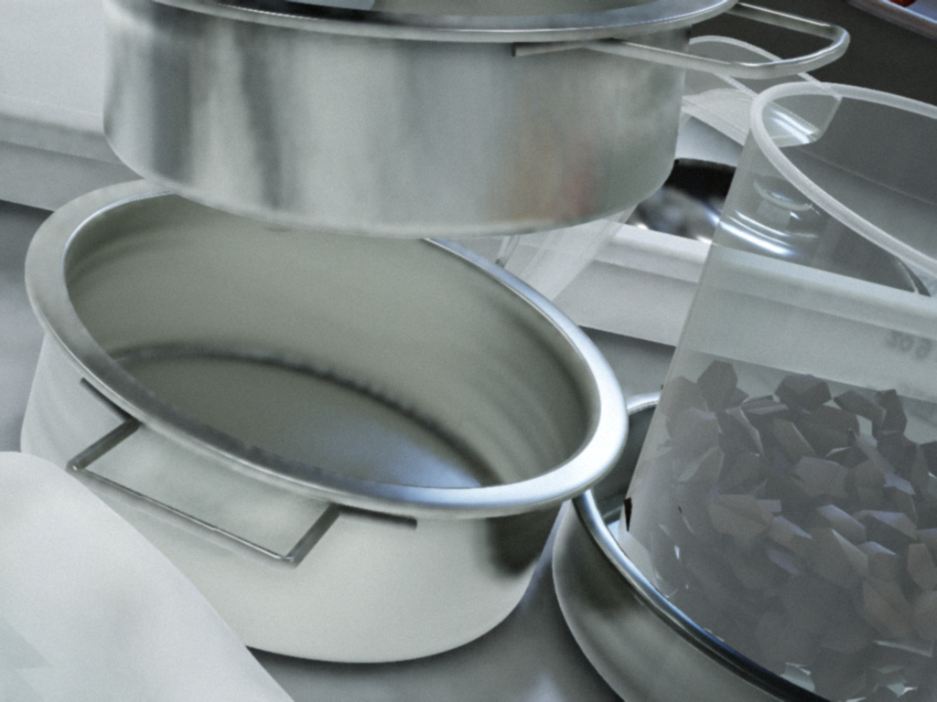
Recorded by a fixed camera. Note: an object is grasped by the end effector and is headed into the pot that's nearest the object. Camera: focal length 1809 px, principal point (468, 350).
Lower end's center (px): (390, 145)
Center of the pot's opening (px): (339, 322)
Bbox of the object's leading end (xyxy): [106, 71, 669, 244]
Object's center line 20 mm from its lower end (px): (398, 14)
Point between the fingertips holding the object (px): (293, 2)
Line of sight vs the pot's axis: 63 deg
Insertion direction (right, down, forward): [-0.31, 0.84, 0.44]
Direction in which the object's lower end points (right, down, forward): [-0.07, 0.91, 0.40]
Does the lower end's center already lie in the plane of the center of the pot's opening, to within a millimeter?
No
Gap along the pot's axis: 31 mm
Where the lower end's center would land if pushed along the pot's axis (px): (332, 321)
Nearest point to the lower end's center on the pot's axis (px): (397, 147)
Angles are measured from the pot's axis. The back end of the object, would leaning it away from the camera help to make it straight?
No
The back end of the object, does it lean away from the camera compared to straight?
Yes
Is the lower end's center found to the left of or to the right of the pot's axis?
Left
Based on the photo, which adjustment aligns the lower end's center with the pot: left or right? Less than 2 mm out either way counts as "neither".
neither
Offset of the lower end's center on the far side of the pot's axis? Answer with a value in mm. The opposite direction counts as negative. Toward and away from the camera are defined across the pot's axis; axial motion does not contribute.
0
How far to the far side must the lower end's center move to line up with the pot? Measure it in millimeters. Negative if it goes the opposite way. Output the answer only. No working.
0
